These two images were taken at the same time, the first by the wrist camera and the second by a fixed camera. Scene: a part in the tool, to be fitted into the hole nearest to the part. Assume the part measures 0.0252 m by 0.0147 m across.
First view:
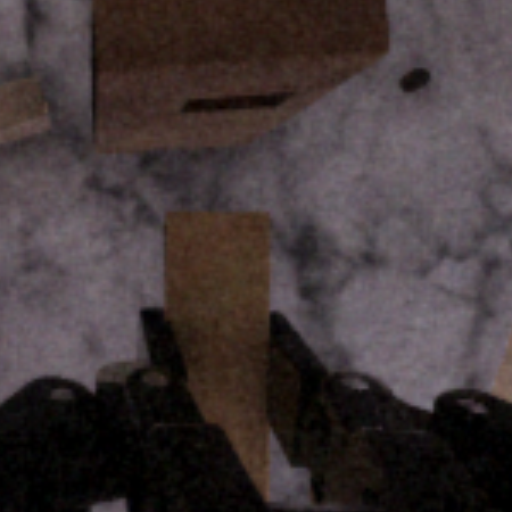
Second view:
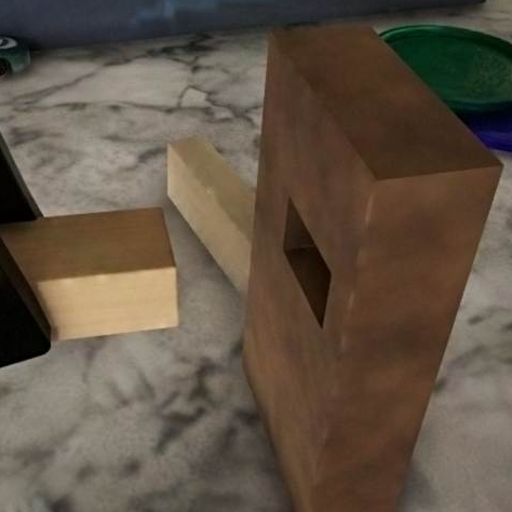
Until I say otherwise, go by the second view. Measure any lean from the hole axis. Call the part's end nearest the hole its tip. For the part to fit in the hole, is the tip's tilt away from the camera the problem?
No
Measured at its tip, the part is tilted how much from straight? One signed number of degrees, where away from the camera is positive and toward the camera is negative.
-4°
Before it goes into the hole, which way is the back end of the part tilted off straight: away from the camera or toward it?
The back end is tilted 4° away from the camera.
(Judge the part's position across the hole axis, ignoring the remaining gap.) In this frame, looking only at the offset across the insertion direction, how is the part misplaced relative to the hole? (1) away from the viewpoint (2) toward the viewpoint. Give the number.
1
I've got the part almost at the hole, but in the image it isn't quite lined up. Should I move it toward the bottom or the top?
bottom
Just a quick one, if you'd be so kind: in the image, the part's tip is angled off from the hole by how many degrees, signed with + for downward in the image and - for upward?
+2°
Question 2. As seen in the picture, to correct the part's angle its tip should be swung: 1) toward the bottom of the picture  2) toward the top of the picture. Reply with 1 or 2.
2
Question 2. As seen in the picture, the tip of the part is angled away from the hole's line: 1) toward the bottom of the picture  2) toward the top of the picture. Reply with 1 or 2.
1
